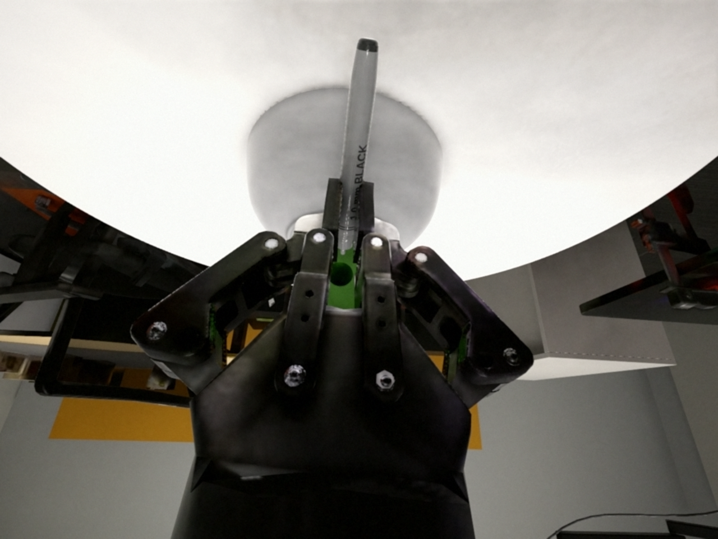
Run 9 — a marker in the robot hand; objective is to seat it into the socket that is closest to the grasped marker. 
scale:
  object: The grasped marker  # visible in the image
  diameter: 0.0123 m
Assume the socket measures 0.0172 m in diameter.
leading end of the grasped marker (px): (342, 254)
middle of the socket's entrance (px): (340, 274)
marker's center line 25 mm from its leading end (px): (347, 216)
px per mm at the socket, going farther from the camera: 1.4
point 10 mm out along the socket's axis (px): (340, 268)
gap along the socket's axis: 3.00 cm
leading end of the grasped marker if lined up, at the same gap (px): (342, 254)
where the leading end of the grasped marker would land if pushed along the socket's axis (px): (340, 273)
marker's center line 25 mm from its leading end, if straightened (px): (345, 232)
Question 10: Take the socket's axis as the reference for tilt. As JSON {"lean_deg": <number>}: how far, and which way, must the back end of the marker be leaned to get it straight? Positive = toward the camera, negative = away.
{"lean_deg": 28}
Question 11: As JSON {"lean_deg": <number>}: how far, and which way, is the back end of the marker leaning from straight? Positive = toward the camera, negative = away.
{"lean_deg": -28}
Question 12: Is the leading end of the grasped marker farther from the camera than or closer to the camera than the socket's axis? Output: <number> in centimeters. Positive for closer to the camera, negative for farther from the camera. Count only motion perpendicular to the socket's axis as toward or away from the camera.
-0.01
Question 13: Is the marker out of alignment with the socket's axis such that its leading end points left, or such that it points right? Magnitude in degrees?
0°
